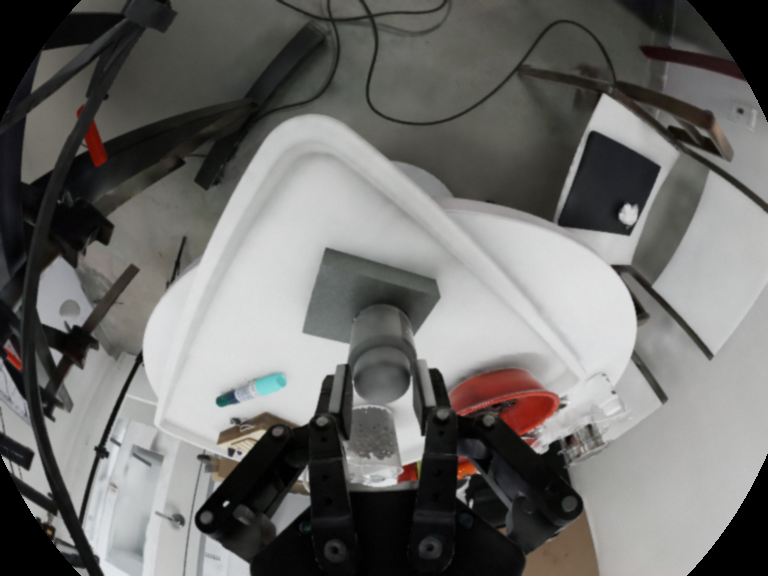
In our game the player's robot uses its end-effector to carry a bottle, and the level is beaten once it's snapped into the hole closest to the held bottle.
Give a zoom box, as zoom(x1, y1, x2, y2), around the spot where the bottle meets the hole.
zoom(250, 240, 450, 440)
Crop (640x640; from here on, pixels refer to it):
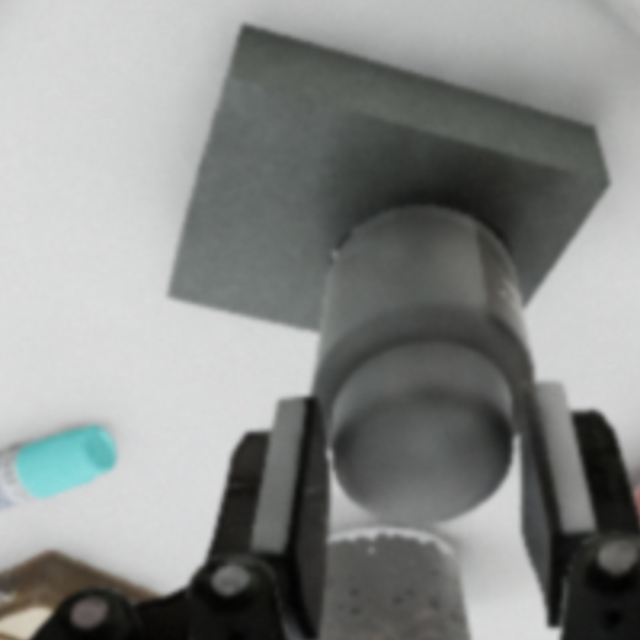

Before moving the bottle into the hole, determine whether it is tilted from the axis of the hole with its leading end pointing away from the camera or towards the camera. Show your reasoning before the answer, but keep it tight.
If it were straight, the bottle would be seen about 48° from end-on
It's seen about 24° from end-on
Its rear end leans 48 - 24 = 24° towards the camera, so its leading end points away from the camera
Answer: away

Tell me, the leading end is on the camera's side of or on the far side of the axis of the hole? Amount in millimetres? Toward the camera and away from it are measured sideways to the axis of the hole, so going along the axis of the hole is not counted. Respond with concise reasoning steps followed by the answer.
Leading end at (420, 285), hole at (421, 270)
Gap along the axis ≈ 7.9 mm
Pushed straight in, it lands at (419, 261)
Its miss has a component of 9.2 px towards the camera
Scale that way ≈ 2.78 px/mm
Offset = 9.2 / 2.78 = 3.3 mm
Answer: camera's side, 3.3 mm

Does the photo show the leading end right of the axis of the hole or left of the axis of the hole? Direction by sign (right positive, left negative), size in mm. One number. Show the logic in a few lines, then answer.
Leading end at (420, 285), hole at (421, 270)
Gap along the axis ≈ 7.9 mm
Pushed straight in, it lands at (419, 261)
Its miss has a component of 1.5 px left
Scale that way ≈ 4.1 px/mm
Offset = 1.5 / 4.1 = 0.4 mm
Answer: -0.4

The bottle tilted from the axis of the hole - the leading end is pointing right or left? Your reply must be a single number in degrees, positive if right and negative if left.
1
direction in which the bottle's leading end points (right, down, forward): [-0.01, -0.27, 0.96]
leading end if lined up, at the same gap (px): (422, 294)
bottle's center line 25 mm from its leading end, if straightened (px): (424, 370)
